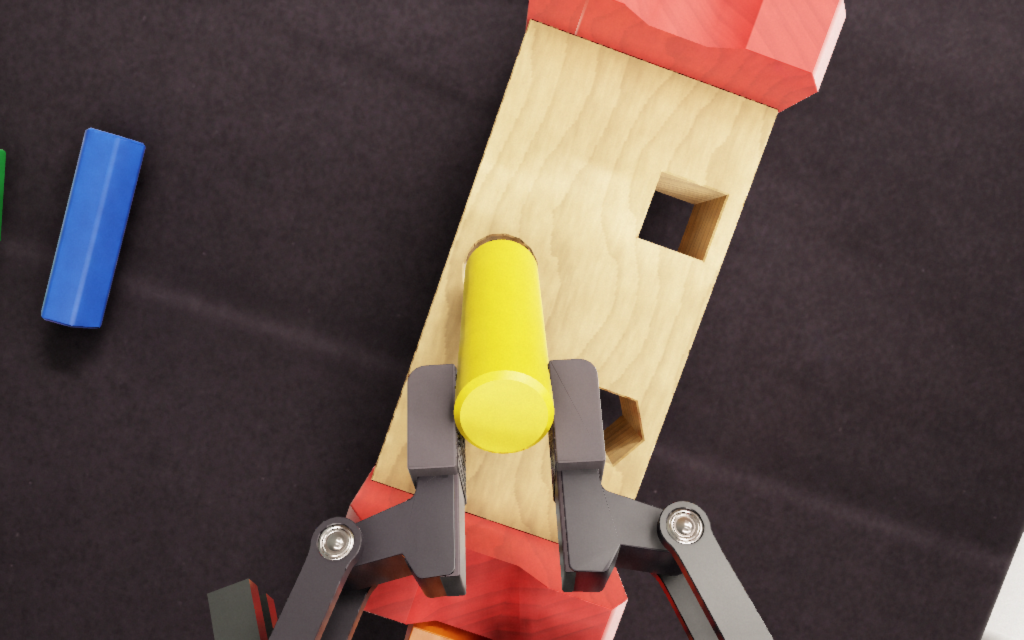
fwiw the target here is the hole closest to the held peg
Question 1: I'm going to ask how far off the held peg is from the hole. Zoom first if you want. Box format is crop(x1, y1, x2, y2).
crop(210, 20, 590, 400)
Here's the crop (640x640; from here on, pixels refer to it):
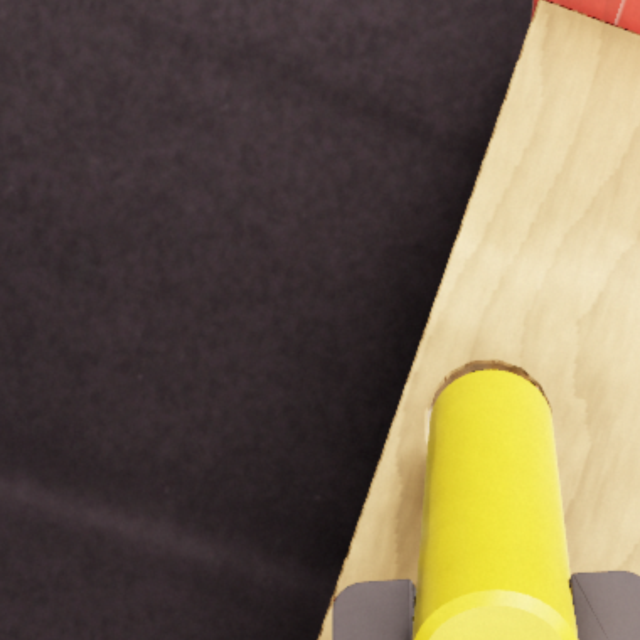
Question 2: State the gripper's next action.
Tilt the held peg's tail end 23.7° toward the top of the picture, pivoting on its leading end. Then guide it straight in.
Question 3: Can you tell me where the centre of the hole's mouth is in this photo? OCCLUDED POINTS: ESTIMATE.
[488, 424]
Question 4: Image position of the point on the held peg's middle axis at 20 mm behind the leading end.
[492, 496]
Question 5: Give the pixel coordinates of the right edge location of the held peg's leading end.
[552, 423]
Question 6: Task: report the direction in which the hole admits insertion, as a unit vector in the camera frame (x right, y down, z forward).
[-0.02, -0.07, 1.00]
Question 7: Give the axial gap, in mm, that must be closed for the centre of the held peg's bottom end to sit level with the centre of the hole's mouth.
Unclear when looking along the axis: about 0 to 16 mm. A side view would settle it.
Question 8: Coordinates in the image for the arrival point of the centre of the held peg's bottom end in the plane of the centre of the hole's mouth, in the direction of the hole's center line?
[490, 423]
